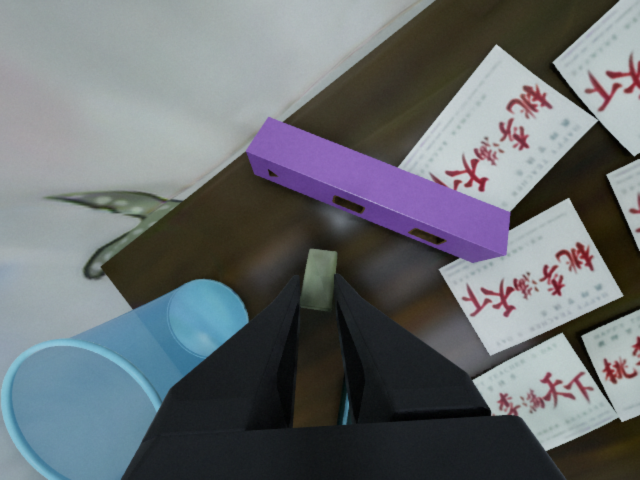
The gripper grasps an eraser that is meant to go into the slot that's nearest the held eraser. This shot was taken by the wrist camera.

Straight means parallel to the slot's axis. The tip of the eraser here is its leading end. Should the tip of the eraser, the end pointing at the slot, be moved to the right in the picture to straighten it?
Yes
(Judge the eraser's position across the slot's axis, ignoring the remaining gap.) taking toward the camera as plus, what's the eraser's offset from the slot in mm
-4 mm
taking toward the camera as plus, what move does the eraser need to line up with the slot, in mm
+4 mm
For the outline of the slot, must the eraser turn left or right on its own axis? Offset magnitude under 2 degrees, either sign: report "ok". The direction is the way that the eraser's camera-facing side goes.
right
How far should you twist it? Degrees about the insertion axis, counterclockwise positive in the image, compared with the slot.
-8.5
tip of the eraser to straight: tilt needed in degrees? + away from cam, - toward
-12.9°
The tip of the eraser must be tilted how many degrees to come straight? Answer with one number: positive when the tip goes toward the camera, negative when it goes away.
+12.9°
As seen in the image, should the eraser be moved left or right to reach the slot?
Right
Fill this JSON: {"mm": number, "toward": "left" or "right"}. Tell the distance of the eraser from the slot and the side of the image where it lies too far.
{"mm": 3, "toward": "left"}
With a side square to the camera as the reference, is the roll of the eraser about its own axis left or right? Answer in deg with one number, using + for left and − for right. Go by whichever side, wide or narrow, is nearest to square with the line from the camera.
3.0
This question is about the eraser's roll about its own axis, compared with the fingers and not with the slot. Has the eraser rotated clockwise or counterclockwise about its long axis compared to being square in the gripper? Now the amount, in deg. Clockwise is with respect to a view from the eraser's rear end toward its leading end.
counterclockwise, 0.2 degrees
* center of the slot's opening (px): [348, 204]
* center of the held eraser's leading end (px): [323, 251]
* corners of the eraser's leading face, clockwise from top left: [309, 247], [337, 250], [337, 256], [309, 252]
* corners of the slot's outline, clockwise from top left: [335, 195], [364, 207], [360, 213], [333, 202]
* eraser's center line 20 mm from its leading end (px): [319, 281]
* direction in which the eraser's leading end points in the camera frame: [0.14, -0.85, 0.51]
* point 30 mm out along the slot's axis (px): [332, 243]
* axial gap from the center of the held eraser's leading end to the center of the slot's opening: 37 mm
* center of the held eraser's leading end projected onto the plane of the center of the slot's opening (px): [342, 205]
